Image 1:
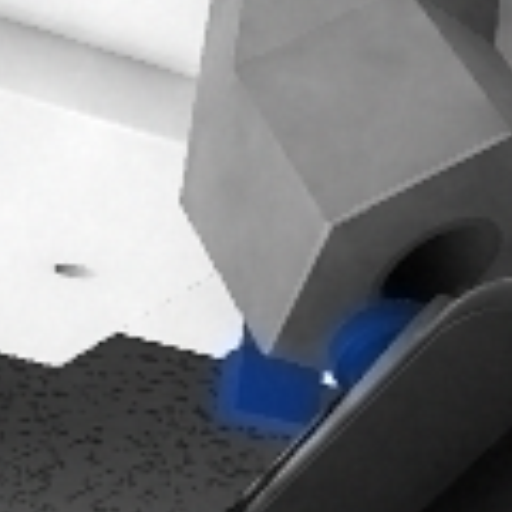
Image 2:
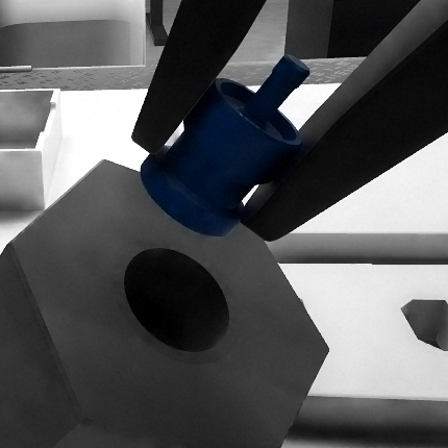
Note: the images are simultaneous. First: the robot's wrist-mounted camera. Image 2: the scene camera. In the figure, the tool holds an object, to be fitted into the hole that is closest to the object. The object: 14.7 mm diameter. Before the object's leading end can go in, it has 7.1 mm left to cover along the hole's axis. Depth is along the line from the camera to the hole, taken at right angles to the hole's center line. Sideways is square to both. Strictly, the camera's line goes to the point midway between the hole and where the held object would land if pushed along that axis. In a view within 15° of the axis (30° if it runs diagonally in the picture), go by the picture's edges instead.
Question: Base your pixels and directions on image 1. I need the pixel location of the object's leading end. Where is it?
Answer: (385, 342)
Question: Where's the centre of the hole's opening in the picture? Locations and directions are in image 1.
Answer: (435, 269)
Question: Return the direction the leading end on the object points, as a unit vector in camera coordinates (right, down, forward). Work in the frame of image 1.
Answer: [-0.27, -0.63, 0.73]
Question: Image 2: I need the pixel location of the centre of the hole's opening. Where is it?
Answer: (177, 297)
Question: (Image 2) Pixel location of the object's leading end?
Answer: (184, 199)
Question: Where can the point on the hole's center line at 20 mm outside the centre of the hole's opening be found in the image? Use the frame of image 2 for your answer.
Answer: (268, 210)
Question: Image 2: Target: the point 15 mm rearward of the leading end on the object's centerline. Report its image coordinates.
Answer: (257, 111)
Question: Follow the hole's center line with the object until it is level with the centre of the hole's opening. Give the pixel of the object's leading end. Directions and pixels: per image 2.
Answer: (158, 229)
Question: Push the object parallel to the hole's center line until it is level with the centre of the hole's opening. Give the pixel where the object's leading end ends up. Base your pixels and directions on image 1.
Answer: (358, 297)
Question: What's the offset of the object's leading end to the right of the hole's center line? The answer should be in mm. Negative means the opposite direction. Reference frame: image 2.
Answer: -8.1
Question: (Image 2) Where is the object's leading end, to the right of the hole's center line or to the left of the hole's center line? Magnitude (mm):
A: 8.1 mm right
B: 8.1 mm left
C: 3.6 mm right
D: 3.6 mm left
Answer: B
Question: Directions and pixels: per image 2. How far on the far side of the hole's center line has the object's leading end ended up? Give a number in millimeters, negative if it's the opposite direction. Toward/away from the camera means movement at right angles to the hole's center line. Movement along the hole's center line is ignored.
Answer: 7.3
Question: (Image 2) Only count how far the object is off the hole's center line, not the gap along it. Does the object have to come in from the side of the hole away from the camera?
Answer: Yes
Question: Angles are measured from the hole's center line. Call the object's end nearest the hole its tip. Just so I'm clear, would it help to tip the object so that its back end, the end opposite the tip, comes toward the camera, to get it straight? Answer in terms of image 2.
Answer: Yes
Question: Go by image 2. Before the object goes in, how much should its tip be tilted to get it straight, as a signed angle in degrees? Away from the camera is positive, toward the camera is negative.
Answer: +16.6°
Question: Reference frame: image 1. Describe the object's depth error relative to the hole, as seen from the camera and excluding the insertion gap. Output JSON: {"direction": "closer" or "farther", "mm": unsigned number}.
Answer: {"direction": "closer", "mm": 4.7}
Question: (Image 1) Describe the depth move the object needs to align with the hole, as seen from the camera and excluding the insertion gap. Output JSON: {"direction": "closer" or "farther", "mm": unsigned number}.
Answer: {"direction": "farther", "mm": 4.7}
